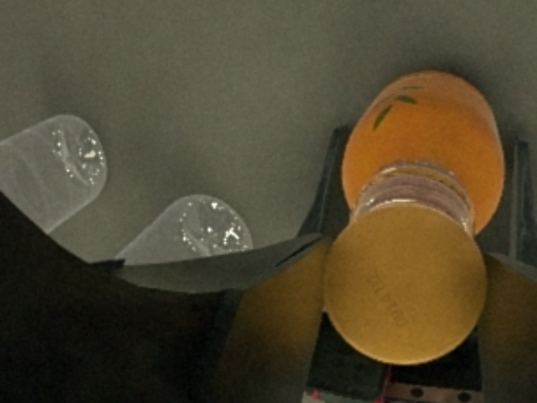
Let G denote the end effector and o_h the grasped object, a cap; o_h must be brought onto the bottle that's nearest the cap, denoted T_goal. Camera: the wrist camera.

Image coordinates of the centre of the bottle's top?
(407, 251)
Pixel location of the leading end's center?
(403, 279)
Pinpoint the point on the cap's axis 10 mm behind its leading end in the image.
(405, 287)
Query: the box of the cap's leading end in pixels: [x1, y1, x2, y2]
[326, 202, 479, 350]
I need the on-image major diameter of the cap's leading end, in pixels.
153
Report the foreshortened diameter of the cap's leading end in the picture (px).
147
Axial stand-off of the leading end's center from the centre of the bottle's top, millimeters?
13 mm
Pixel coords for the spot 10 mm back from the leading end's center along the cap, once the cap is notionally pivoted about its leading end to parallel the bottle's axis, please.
(398, 303)
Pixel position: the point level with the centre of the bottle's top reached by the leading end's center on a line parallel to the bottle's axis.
(409, 250)
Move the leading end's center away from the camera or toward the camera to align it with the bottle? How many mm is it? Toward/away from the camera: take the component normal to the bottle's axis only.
0 mm
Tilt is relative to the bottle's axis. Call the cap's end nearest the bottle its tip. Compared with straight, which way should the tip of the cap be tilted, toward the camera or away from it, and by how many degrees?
Toward the camera, 28°
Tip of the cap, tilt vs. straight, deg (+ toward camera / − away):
-28°
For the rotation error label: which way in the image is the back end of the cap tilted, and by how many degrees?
Right, 4°
